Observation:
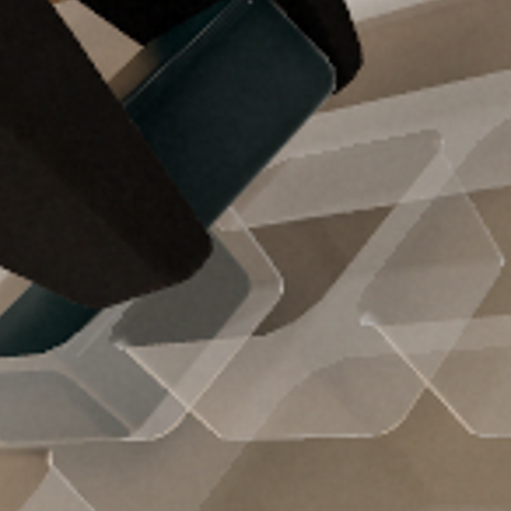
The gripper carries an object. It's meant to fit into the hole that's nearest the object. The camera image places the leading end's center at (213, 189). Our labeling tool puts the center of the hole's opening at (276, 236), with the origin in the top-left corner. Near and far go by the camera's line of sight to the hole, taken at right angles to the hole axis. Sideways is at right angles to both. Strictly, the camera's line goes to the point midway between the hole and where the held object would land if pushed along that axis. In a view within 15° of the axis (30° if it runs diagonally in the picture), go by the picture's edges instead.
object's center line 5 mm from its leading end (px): (163, 142)
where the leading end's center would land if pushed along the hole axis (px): (254, 239)
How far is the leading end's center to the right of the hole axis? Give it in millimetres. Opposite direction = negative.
-1
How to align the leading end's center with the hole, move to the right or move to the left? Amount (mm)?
1 mm right
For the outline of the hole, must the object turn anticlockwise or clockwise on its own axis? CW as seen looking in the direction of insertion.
anticlockwise
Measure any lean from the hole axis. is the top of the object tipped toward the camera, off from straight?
no
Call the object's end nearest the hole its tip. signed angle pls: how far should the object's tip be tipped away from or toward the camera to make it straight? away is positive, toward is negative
+7°
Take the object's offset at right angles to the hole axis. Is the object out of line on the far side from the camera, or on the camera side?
On the far side from the camera, 2 mm.
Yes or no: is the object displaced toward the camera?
No
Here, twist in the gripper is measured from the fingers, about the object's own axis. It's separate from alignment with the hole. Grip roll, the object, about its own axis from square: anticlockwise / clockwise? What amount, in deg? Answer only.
9° clockwise
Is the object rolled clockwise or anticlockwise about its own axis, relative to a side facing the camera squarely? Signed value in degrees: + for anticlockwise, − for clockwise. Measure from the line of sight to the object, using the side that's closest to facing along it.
20
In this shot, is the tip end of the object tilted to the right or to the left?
It's tilted to the right.
